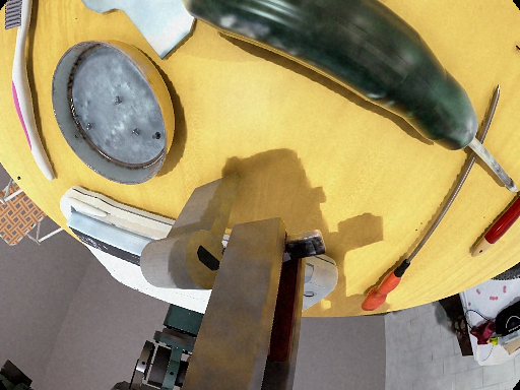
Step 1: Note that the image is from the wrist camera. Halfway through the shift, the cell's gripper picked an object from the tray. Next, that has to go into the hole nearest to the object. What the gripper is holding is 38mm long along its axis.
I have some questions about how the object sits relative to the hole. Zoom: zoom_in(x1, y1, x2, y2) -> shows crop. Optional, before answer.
zoom_in(180, 140, 380, 340)
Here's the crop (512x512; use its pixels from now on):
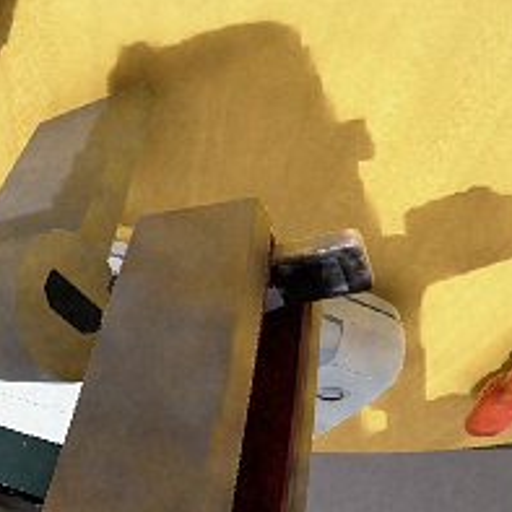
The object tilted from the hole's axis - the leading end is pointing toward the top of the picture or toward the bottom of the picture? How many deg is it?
0 degrees
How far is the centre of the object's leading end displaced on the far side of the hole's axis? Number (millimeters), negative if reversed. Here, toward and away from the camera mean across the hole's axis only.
+4.3
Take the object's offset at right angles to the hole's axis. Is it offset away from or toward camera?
Away
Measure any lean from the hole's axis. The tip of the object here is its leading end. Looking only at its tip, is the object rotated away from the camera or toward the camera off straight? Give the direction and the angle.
Toward the camera, 5°
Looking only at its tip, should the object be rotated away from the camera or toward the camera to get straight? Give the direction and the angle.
Away from the camera, 5°
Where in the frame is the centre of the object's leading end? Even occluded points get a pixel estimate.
(124, 302)
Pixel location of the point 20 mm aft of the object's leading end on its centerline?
(244, 284)
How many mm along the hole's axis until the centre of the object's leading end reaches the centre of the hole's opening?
6.7 mm
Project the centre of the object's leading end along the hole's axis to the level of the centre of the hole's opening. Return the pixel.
(91, 306)
